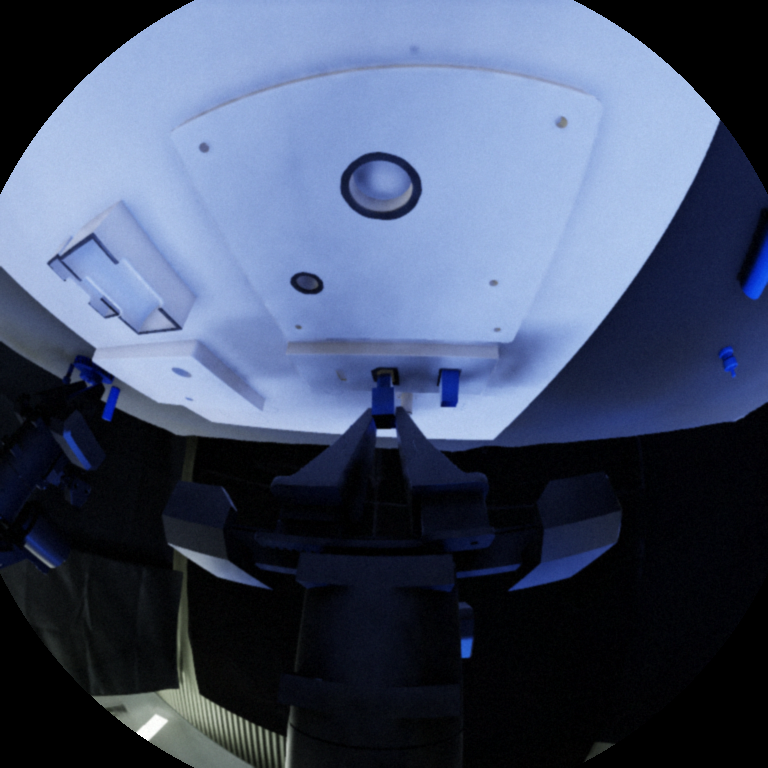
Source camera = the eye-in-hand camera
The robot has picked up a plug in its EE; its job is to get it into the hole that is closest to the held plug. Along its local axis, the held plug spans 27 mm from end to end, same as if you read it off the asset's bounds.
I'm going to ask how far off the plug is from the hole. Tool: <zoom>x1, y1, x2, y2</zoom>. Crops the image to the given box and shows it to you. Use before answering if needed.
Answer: <zoom>330, 350, 430, 450</zoom>
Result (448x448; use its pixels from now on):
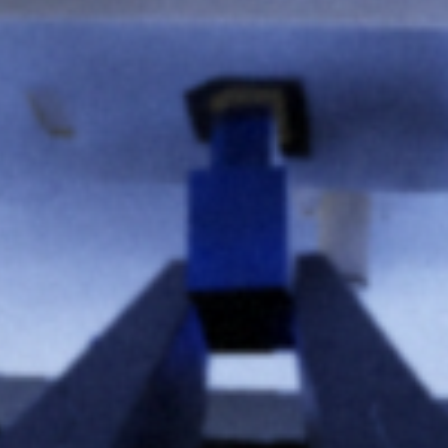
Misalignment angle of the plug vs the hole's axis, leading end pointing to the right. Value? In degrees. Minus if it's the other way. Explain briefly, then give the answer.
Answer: Leading end at (247, 138)
20 mm back along its center line: (246, 275)
If it were straight, that would be at (235, 281)
The difference has a component of 10.9 px to the right
At about 7.92 px/mm, that's 10.9 / 7.92 = 1.4 mm
Its rear end leans asin(1.4 / 20) = 4° that way, so its leading end points to the left
So: -4
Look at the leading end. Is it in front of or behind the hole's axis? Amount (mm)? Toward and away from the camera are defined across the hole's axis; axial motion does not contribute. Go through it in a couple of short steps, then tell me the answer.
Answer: Leading end at (247, 138), hole at (251, 118)
Gap along the axis ≈ 2.0 mm
Pushed straight in, it lands at (248, 124)
Its miss has a component of 6.2 px away from the viewer
Scale that way ≈ 3.21 px/mm
Offset = 6.2 / 3.21 = 1.9 mm
So: Behind, 1.9 mm
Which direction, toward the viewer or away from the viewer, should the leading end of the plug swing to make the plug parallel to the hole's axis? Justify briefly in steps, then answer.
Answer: Leading end at (247, 138)
20 mm back along its center line: (246, 275)
If it were straight, that would be at (235, 281)
The difference has a component of 5.7 px toward the viewer
At about 2.5 px/mm, that's 5.7 / 2.5 = 2.3 mm
Its rear end leans asin(2.3 / 20) = 7° that way, so its leading end points away from the viewer
So: Toward
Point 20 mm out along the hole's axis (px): (239, 261)
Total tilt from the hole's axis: 8°
